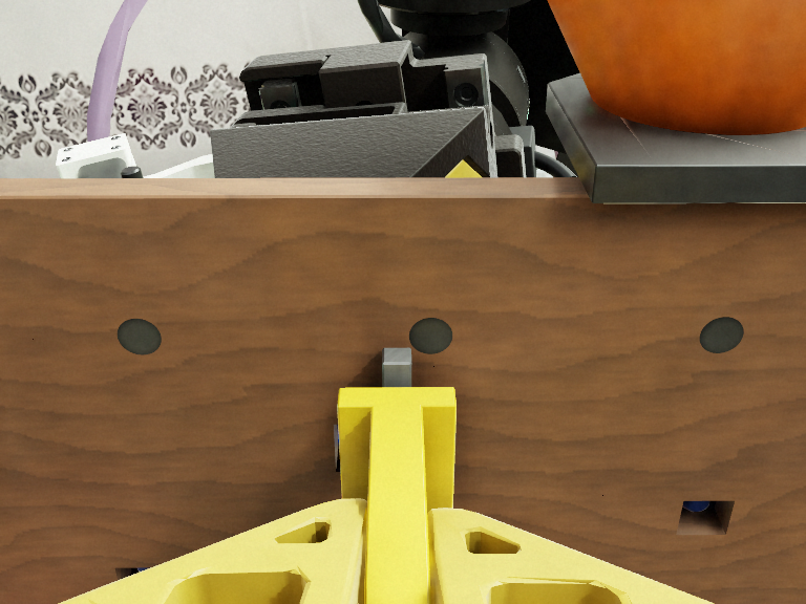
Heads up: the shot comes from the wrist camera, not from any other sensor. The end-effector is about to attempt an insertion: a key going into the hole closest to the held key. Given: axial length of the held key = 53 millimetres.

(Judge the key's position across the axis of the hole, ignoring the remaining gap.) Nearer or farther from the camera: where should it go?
farther

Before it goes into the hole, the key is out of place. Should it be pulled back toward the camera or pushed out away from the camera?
Pushed out
